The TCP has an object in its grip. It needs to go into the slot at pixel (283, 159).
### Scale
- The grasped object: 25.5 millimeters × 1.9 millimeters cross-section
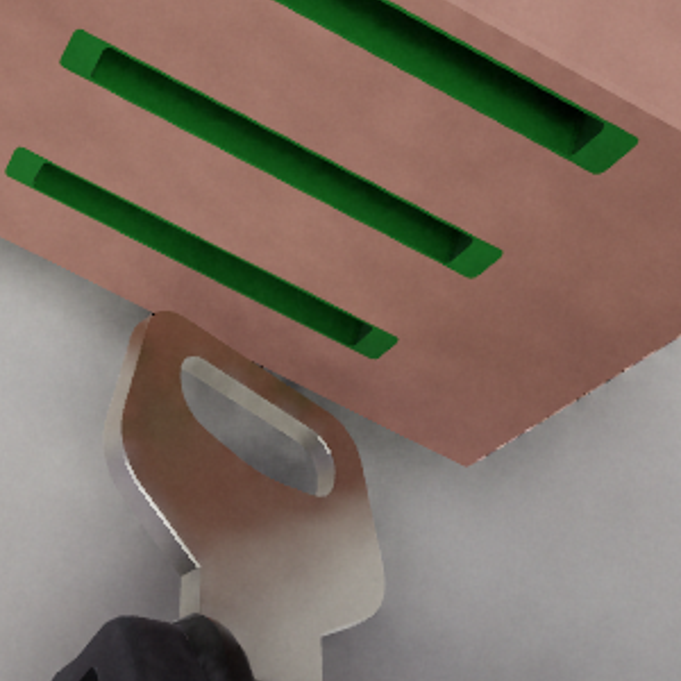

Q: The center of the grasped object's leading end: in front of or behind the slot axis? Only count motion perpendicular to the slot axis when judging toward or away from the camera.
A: behind
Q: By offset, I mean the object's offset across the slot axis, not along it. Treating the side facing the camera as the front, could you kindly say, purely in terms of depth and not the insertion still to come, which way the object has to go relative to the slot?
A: Toward the front
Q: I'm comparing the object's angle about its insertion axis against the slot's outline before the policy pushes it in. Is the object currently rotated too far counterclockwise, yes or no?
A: No.
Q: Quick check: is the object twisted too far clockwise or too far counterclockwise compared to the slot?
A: clockwise
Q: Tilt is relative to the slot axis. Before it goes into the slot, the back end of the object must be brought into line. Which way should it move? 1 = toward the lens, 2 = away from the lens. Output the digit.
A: 2
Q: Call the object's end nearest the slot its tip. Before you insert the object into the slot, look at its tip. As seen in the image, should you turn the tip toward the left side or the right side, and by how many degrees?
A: The right side, 15.9 degrees
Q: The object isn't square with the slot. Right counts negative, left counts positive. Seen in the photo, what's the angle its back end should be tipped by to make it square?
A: 15.9°
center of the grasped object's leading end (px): (251, 371)
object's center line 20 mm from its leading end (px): (252, 611)
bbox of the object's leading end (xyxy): [137, 295, 355, 439]
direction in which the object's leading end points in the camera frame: [-0.03, -0.71, 0.70]
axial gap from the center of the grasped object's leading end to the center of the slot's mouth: 8.2 mm
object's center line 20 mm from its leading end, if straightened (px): (153, 625)
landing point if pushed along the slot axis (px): (286, 279)
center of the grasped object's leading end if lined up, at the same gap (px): (244, 257)
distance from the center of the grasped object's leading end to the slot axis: 15.4 mm
